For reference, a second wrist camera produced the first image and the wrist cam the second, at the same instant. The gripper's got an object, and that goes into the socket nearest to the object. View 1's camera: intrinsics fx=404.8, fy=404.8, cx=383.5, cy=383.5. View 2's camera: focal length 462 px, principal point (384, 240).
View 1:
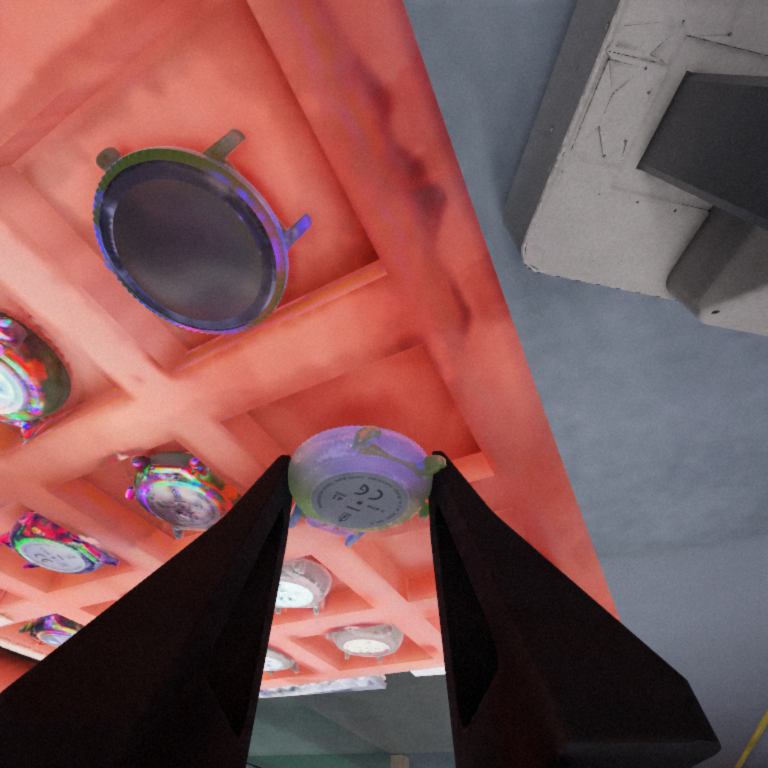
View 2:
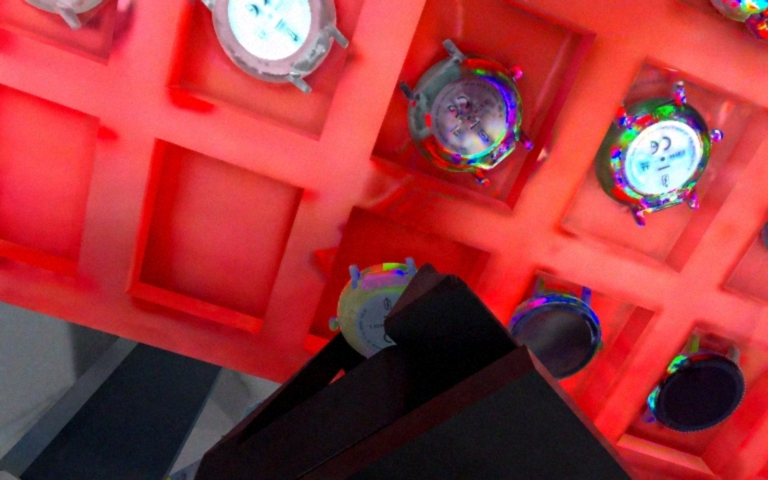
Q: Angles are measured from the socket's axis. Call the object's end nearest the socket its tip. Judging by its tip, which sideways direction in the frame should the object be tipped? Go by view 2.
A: Left
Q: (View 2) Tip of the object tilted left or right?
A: Right
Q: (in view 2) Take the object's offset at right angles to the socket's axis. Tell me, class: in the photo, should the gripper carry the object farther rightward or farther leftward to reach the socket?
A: It should carry it farther rightward.
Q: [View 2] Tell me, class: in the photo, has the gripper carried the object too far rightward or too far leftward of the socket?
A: It has carried it too far leftward.
